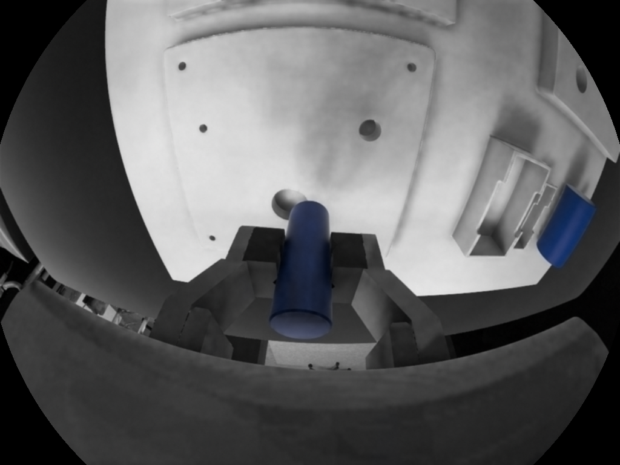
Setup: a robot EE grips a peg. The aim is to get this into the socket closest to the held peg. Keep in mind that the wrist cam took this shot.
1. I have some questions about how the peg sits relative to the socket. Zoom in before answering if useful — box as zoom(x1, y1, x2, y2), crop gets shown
zoom(210, 140, 440, 370)
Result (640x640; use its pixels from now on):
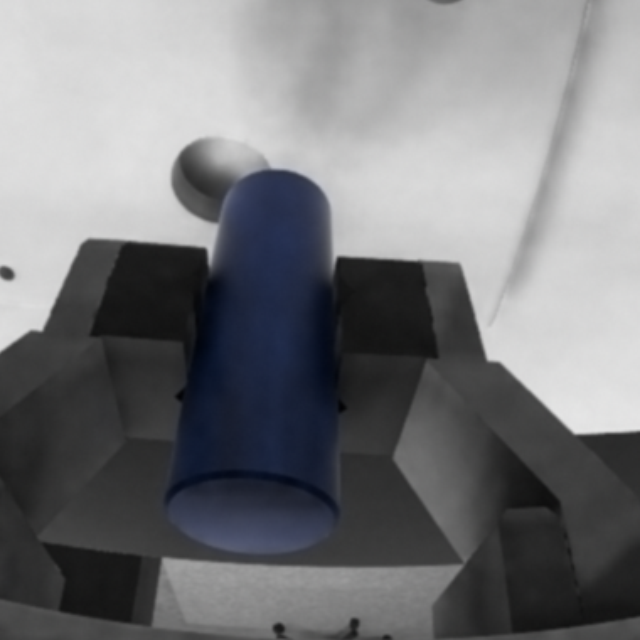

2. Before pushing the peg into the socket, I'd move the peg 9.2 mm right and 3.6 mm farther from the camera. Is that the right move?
Not yet. That move goes the wrong way. Shift the peg 9.2 mm left and 3.6 mm farther from the camera. Then guide it straight in.

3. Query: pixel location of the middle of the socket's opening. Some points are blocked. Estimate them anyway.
x=222, y=181

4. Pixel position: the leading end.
x=276, y=215

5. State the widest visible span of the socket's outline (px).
102

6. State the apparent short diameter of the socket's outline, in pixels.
86

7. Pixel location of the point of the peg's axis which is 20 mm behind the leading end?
x=268, y=307

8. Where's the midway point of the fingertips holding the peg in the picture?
x=270, y=284

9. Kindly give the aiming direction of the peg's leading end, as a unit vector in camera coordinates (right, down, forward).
[0.05, -0.62, 0.78]

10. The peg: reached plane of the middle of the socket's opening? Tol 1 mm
No

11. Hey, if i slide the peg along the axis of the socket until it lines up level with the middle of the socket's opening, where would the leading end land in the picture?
x=279, y=171

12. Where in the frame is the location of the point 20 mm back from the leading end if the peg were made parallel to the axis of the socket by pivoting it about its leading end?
x=270, y=307
